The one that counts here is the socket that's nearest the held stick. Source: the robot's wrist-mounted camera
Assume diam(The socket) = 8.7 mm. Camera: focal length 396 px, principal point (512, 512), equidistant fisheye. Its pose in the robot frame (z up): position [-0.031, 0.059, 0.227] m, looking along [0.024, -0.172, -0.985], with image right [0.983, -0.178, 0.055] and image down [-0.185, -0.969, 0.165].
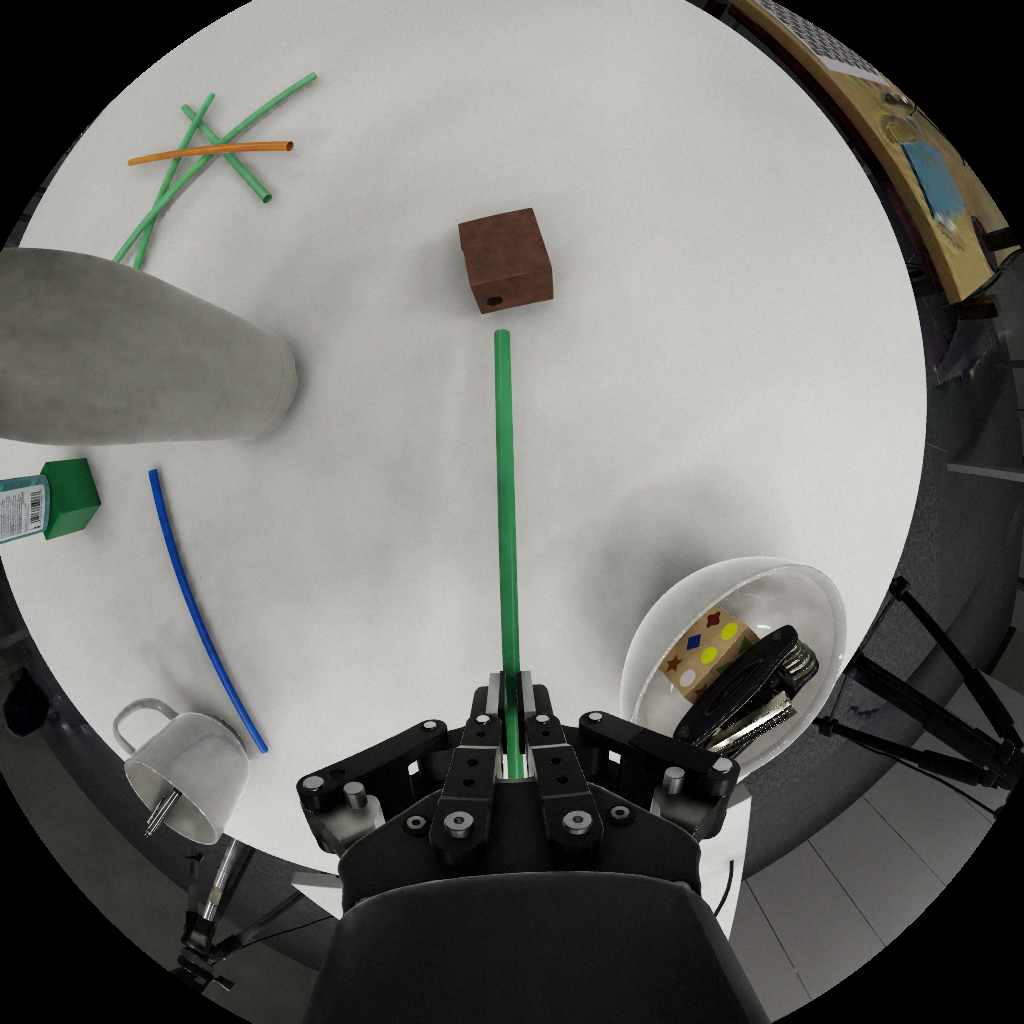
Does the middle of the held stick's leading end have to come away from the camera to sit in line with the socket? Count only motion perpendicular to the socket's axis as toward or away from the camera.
Yes
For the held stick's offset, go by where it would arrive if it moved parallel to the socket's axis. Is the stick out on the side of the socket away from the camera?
No
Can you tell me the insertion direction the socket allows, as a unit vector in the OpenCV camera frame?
[-0.19, -0.98, 0.06]
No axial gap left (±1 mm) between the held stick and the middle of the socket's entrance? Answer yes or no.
No
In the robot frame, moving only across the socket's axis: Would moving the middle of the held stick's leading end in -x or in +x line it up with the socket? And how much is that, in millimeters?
+x, 0.2 mm
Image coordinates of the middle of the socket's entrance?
(494, 301)
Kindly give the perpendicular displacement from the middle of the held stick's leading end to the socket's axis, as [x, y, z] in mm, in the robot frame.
[0.2, -1.5, -6.4]
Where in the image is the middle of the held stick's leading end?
(502, 333)
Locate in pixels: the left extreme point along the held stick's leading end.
(493, 333)
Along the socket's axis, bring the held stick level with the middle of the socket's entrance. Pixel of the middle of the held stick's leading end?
(493, 294)
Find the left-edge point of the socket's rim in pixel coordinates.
(486, 302)
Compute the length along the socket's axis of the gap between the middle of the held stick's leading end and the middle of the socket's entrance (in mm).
24.1 mm
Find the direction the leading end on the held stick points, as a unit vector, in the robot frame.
[0.15, 0.96, -0.22]
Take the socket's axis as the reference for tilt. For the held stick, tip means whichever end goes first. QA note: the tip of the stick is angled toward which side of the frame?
Right
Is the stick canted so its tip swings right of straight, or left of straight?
Right
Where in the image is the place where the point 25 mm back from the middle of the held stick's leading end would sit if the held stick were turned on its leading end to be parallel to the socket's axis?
(511, 378)
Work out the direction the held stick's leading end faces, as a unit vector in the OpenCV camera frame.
[-0.03, -1.00, 0.05]
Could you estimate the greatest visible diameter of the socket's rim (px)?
17 px
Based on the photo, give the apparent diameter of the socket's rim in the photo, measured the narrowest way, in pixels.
9 px
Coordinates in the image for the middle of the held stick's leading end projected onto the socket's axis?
(502, 339)
